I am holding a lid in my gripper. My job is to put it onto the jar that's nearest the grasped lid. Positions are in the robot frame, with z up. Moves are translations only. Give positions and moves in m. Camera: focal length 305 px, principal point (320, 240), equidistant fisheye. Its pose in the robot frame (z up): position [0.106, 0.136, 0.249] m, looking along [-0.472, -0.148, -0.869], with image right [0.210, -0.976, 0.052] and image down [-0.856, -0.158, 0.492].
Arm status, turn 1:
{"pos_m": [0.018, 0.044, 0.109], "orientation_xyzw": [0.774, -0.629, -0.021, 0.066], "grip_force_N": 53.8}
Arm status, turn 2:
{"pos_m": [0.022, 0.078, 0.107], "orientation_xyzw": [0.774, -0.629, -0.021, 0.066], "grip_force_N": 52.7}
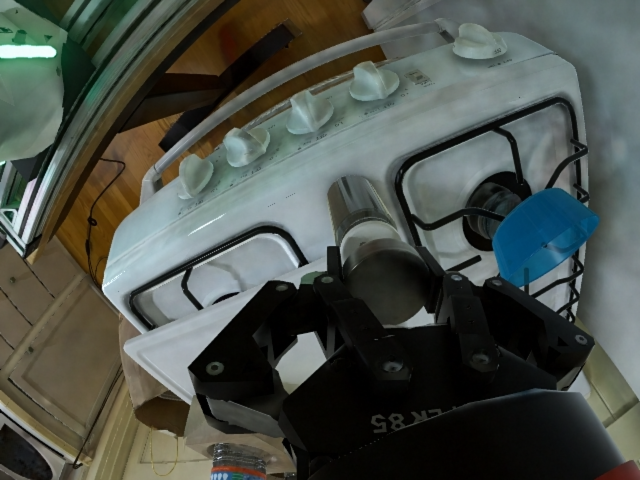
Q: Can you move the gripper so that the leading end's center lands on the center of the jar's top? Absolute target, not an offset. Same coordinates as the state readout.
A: [0.015, 0.074, 0.072]

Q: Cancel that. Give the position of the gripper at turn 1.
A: [0.018, 0.044, 0.109]

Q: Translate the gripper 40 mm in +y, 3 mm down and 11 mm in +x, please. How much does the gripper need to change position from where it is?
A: [0.011, 0.040, -0.003]
